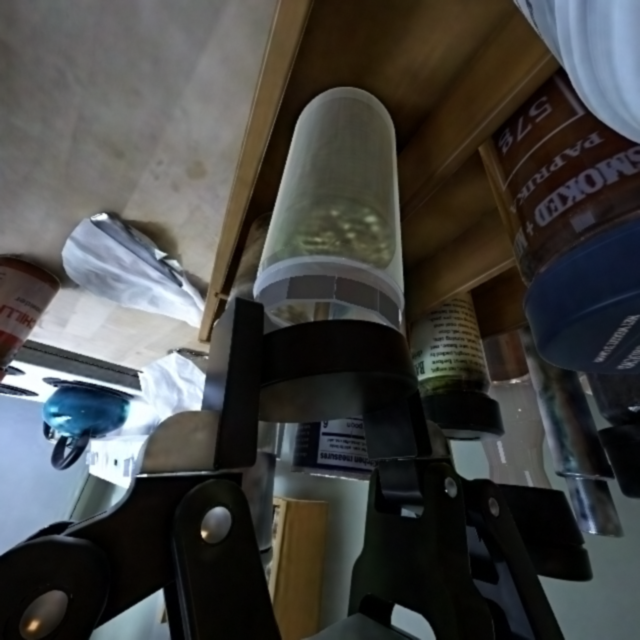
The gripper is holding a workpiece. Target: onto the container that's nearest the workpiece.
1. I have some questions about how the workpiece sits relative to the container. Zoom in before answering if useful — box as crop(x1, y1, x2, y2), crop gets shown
crop(150, 190, 450, 490)
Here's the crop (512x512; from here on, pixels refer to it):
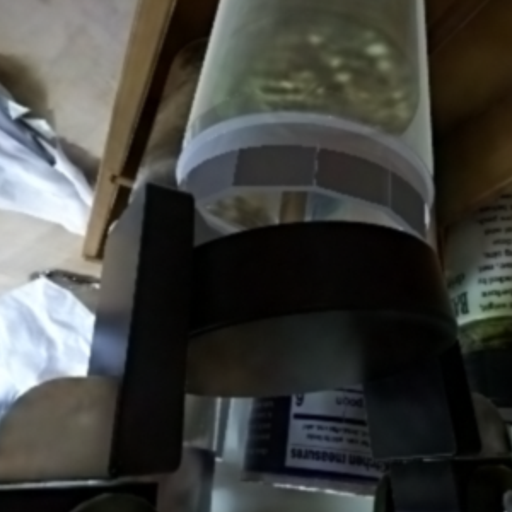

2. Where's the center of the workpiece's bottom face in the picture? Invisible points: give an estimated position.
(294, 293)

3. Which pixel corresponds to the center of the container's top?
(296, 254)

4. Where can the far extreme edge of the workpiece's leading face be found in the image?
(290, 337)

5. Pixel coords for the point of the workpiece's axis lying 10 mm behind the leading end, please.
(300, 349)

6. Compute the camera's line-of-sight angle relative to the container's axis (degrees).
65 deg

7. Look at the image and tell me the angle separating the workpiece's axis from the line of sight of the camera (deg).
68 deg

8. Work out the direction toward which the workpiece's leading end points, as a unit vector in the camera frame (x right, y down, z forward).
[-0.11, -0.85, 0.51]

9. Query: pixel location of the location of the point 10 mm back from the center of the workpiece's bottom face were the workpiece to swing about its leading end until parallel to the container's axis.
(288, 349)

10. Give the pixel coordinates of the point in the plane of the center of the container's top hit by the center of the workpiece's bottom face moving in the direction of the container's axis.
(297, 262)

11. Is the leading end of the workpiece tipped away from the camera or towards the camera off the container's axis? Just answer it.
away

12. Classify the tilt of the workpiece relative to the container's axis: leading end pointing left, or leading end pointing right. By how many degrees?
left, 12 deg

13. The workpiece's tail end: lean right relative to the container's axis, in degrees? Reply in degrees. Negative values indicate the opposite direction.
12

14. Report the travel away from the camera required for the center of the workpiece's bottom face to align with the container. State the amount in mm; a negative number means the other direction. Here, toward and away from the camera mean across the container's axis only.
-3.6

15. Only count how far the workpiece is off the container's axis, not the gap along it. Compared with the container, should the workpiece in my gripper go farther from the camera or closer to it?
It should go closer to the camera.

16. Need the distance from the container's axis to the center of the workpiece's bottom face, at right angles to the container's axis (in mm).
3.6 mm

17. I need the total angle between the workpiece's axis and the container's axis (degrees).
12 deg
